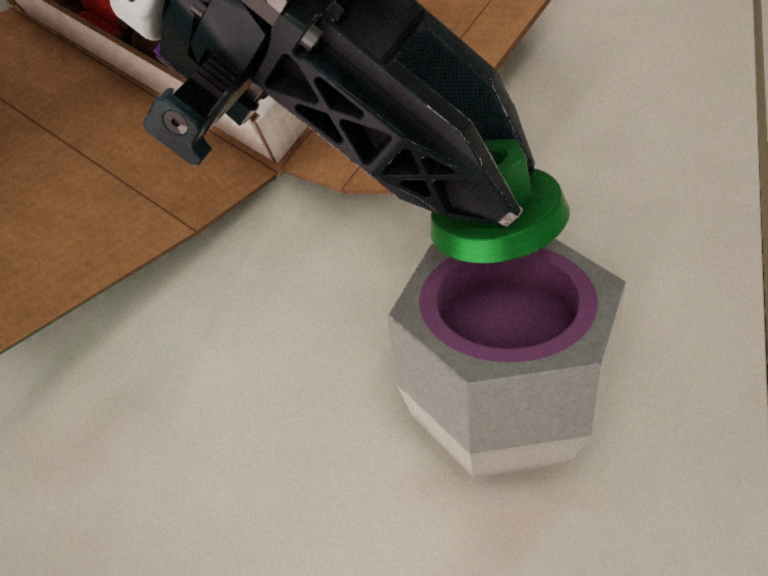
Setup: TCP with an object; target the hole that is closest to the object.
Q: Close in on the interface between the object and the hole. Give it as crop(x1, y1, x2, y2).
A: crop(400, 110, 660, 370)
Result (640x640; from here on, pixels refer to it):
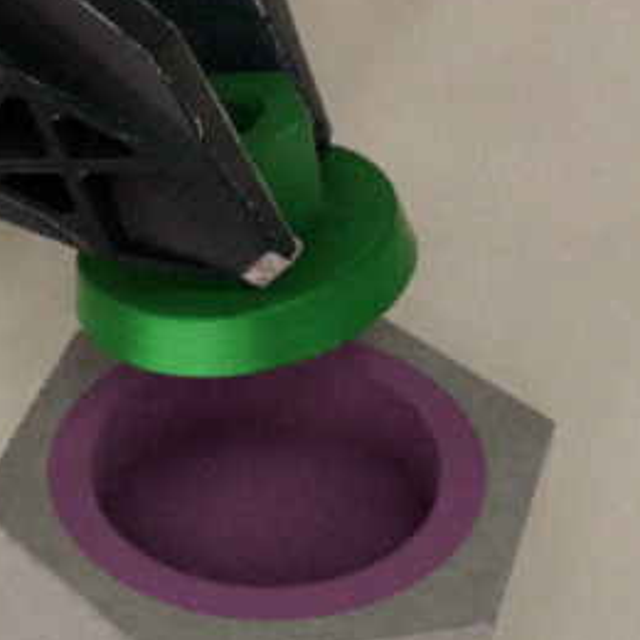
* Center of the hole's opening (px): [263, 461]
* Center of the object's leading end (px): [242, 272]
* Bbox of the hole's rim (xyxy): [89, 352, 441, 587]
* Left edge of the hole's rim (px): [89, 460]
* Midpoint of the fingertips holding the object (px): [302, 209]
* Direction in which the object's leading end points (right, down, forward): [0.25, 0.75, 0.61]
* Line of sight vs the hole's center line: 47.6°
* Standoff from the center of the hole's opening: 20.8 mm
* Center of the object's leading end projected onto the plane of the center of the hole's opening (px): [242, 402]
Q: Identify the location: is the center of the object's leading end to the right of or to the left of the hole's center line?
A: Left
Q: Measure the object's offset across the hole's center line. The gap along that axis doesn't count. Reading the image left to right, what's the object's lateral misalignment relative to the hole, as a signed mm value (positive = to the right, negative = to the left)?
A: -2.6 mm
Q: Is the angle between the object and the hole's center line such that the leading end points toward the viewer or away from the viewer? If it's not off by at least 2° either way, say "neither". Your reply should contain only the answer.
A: neither
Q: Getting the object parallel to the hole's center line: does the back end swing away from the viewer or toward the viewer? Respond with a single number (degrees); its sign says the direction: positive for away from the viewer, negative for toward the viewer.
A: -1.4
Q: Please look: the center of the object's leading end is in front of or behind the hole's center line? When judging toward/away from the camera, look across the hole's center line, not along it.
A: Behind
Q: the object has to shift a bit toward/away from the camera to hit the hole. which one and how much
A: toward, 11.4 mm
